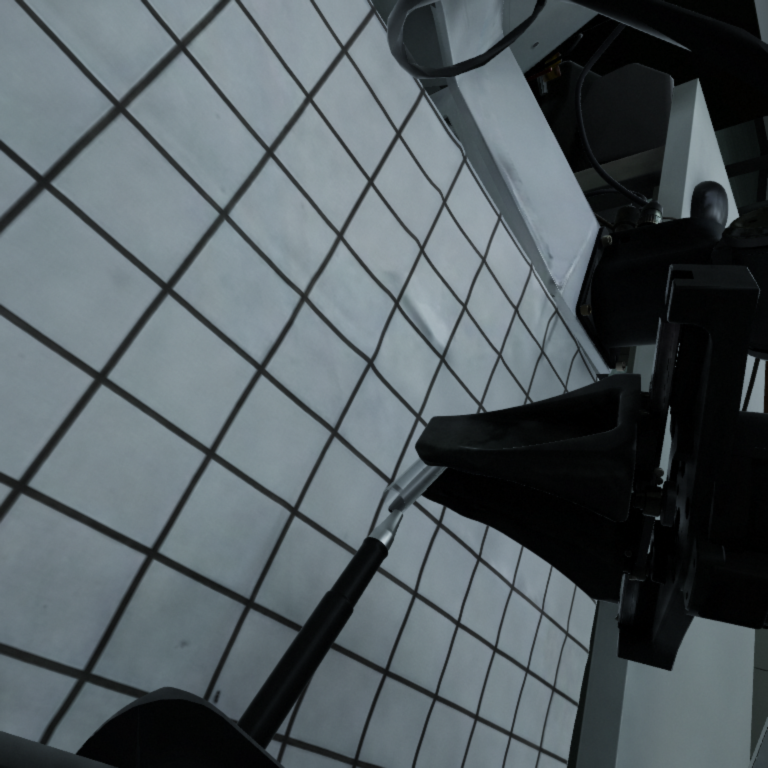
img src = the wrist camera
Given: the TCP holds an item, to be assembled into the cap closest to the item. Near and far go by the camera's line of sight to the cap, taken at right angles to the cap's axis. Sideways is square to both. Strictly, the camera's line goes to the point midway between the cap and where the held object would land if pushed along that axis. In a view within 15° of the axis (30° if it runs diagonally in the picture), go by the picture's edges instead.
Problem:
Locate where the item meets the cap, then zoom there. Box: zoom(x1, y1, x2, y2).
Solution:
zoom(330, 470, 440, 580)
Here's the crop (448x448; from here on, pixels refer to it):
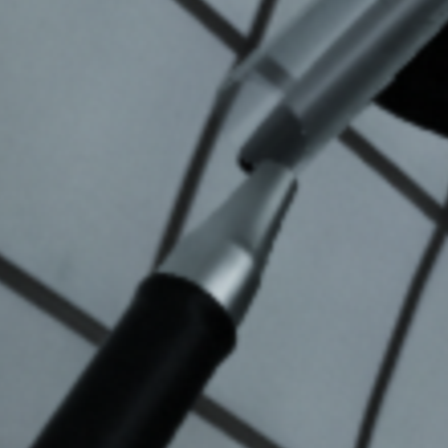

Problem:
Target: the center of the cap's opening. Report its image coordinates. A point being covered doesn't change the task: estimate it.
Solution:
[260, 128]

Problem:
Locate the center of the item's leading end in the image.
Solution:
[279, 174]

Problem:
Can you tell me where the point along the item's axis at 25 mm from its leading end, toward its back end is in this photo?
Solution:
[123, 410]

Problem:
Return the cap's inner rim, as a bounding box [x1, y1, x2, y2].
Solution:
[217, 81, 306, 174]

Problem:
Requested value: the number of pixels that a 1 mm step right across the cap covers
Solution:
12.3

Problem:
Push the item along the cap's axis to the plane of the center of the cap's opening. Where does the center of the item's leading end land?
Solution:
[303, 150]

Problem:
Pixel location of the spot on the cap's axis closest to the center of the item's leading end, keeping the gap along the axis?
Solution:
[236, 151]

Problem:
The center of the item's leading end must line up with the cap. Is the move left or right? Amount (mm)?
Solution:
Left, 4 mm

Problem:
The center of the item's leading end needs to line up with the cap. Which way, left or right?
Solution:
Left

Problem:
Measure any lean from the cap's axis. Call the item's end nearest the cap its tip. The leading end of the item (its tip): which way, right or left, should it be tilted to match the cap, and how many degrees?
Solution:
Right, 9°

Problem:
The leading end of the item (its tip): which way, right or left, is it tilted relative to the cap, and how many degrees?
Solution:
Left, 9°
